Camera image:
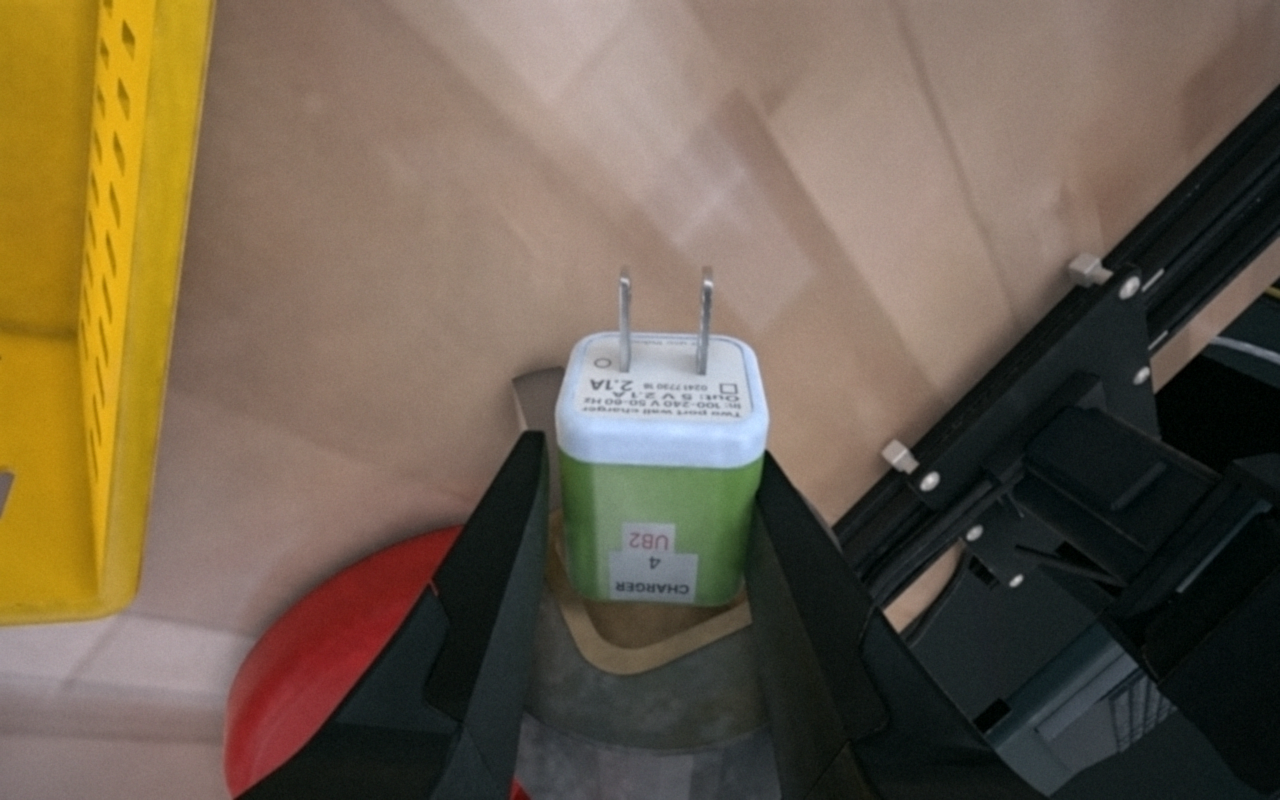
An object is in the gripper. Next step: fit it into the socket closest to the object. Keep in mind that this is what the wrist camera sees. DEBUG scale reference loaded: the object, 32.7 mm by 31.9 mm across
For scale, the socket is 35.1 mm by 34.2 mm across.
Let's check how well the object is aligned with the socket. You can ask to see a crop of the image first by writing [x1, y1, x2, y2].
[440, 170, 980, 710]
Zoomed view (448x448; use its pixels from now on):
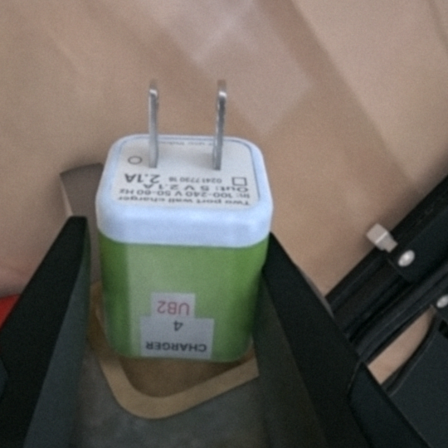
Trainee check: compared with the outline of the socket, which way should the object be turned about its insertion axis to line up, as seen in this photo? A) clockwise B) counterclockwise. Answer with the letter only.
B
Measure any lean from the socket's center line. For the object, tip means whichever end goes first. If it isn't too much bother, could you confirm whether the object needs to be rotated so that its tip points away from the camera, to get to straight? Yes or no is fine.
Yes
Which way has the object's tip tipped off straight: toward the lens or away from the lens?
Toward the lens, by 4°.
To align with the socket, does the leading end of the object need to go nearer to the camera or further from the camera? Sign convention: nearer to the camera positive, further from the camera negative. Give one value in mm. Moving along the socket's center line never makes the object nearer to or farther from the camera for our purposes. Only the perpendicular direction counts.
0
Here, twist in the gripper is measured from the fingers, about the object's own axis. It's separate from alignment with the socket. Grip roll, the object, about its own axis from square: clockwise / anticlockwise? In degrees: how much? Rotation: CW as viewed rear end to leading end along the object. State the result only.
clockwise, 1°
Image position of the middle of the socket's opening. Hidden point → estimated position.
(179,320)
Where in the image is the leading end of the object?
(179,310)
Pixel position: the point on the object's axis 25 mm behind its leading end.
(182,227)
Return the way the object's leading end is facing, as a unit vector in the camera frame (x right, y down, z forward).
[-0.01, 0.84, 0.54]
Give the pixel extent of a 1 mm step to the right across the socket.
4.1
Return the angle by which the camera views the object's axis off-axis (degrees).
44°
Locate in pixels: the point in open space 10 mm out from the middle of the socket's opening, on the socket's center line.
(179,292)
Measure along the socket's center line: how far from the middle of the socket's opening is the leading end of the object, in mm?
4 mm
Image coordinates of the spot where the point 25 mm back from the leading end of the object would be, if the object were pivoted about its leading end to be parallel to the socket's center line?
(181,231)
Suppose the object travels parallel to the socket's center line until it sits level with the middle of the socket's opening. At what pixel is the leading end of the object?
(179,320)
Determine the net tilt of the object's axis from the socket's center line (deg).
4°
